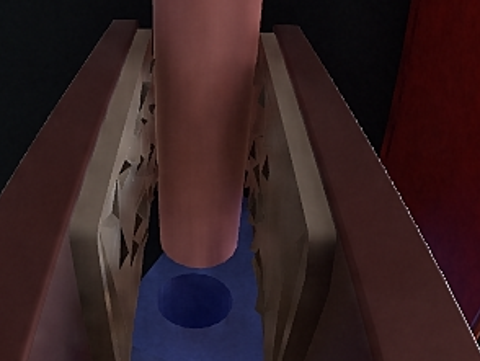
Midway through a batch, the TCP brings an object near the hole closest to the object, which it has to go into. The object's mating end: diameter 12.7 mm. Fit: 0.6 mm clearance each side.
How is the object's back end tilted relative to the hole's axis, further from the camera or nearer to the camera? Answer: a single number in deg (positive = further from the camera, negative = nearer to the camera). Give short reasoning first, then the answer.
If it were straight, the object would be seen about 49° from end-on
It's seen about 43° from end-on
Its back end leans 49 - 43 = 6° nearer to the camera, so its leading end points further from the camera
So: -6
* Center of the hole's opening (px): [194, 299]
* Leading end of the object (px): [198, 245]
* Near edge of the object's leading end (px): [197, 274]
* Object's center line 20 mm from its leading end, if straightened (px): [203, 140]
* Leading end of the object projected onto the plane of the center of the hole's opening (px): [196, 301]
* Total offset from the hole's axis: 0.6 mm
